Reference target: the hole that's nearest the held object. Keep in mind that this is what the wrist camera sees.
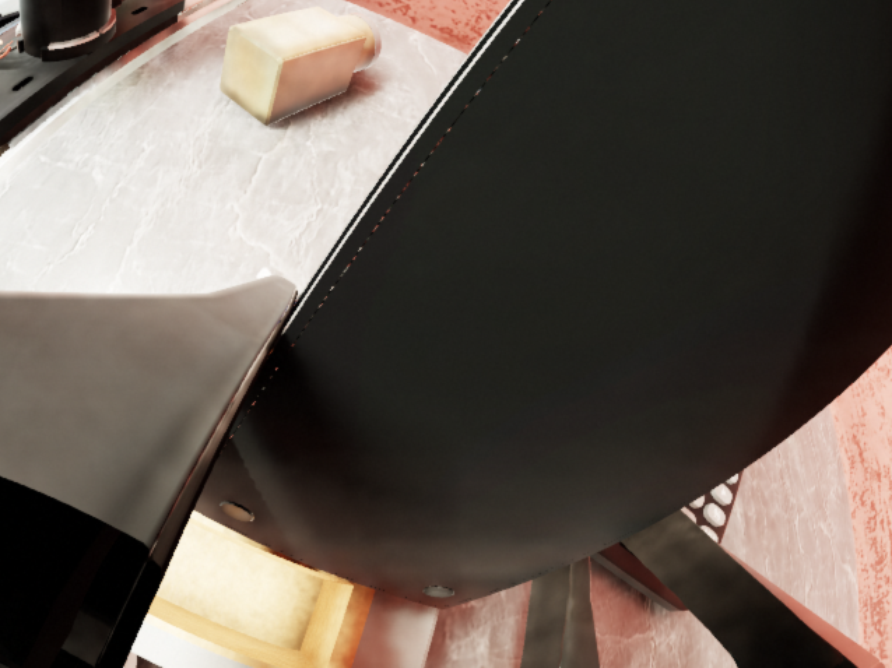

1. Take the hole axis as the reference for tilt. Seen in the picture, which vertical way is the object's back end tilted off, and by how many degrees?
Up, 14°

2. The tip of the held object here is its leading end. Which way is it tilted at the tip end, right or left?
left

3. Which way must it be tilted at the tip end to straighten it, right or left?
right
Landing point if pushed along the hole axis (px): [324, 525]

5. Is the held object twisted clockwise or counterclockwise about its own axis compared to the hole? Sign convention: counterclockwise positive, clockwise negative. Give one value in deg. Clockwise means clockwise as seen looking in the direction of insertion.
-1
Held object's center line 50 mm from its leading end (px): [467, 428]
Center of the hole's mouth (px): [205, 583]

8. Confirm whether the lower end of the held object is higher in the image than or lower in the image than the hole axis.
Higher

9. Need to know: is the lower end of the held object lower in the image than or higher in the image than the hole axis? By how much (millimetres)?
Higher, 19.5 mm
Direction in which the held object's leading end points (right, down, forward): [-0.57, 0.68, 0.47]
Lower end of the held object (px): [332, 522]
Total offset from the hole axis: 34.3 mm
